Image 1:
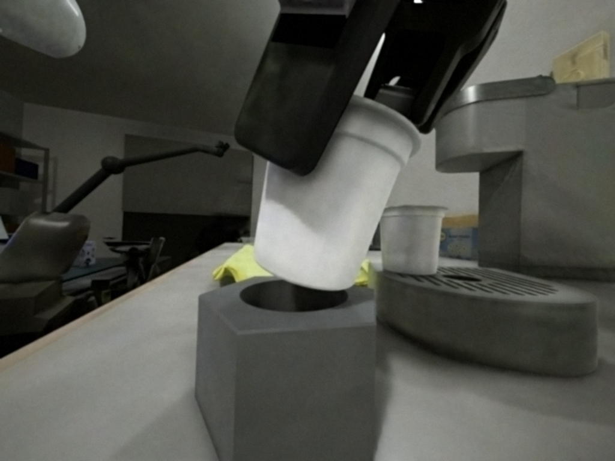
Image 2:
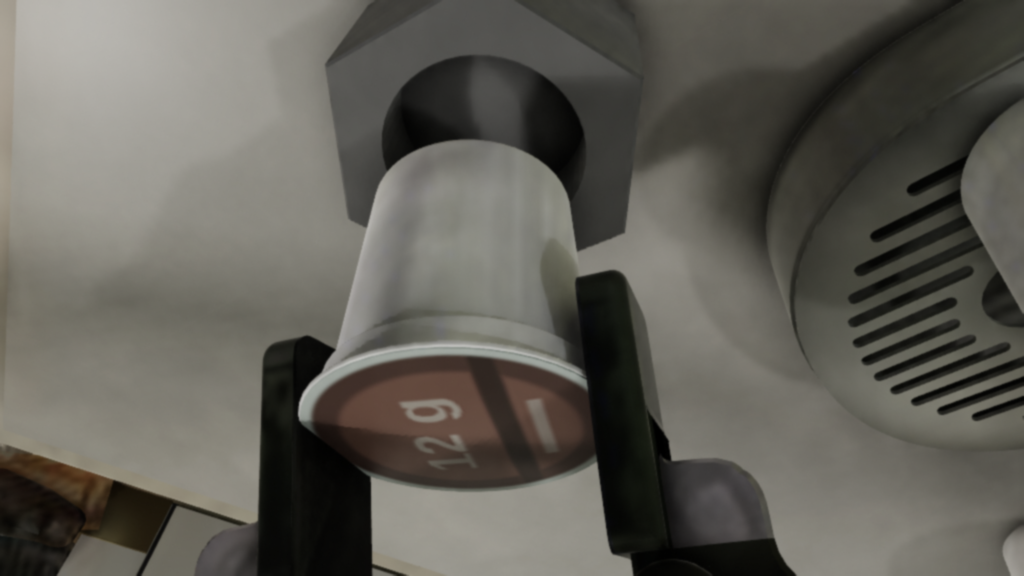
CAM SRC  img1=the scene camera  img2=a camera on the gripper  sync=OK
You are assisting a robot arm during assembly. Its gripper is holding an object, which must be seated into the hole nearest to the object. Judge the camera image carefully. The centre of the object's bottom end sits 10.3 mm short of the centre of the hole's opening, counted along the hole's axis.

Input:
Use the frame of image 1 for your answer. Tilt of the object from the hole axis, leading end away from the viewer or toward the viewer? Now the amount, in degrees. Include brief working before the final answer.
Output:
If it were straight, the object would be seen about 81° from end-on
It's seen about 72° from end-on
Its tail end leans 81 - 72 = 9° toward the viewer, so its leading end points away from the viewer
Answer: Away, 9 degrees
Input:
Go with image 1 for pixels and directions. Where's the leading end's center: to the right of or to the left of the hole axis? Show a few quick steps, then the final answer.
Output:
Leading end at (303, 266), hole at (294, 291)
Gap along the axis ≈ 10.3 mm
Pushed straight in, it lands at (303, 295)
Its miss has a component of 8.3 px to the right
Scale that way ≈ 2.74 px/mm
Offset = 8.3 / 2.74 = 3.0 mm
Answer: Right
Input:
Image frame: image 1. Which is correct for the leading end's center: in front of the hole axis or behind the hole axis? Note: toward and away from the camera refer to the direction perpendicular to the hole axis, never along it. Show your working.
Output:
Image 1: leading end at (303, 266), hole at (294, 291)
Image 2: leading end at (473, 208), hole at (483, 155)
Let g be the gap along the axis, d the offset away from image 1's camera, and s the offset to the right in image 1
s ≈ 3.0 mm
In image 1 it looks 8.5 mm out along the axis: 0.96 g + 0.28 d - 0.01 s = 8.5
In image 2 it looks 10.1 mm out along the axis: 0.48 g - 0.78 d + 0.39 s = 10.1
Solving: g = 10.4 mm, d = -5.1 mm
Answer: In front
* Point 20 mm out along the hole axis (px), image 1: (296, 238)
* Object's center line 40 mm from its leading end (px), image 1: (335, 152)
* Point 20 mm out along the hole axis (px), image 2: (470, 210)
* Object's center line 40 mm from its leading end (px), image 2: (463, 399)
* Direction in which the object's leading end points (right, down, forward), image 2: [0.01, -0.80, 0.60]
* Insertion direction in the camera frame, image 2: [0.08, -0.61, 0.78]
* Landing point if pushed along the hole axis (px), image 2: (479, 181)
